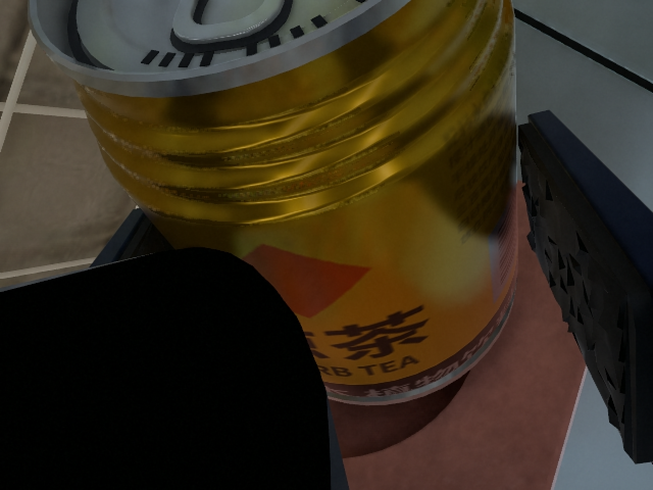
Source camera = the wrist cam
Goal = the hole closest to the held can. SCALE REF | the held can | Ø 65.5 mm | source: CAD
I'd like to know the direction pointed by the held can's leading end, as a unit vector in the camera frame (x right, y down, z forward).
[0.26, 0.54, 0.80]
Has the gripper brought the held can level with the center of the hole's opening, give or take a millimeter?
no
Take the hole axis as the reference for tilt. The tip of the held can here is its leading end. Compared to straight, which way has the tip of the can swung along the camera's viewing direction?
Away from the camera
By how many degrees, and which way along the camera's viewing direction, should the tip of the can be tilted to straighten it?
1.8° toward the camera
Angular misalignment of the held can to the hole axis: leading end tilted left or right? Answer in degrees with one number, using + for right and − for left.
1.1
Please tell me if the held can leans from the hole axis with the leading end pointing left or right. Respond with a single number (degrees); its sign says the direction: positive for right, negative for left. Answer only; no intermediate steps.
1.1
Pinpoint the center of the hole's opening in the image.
(340, 319)
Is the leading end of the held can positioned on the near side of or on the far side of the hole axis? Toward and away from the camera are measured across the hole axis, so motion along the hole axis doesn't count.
far side
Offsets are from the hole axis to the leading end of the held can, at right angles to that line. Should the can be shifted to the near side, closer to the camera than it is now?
Yes
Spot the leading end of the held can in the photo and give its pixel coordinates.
(377, 275)
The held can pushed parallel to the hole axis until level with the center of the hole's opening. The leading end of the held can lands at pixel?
(382, 288)
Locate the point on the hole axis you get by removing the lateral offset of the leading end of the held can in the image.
(333, 307)
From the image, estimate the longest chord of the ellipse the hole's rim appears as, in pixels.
277 px
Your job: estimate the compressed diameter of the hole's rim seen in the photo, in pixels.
238 px
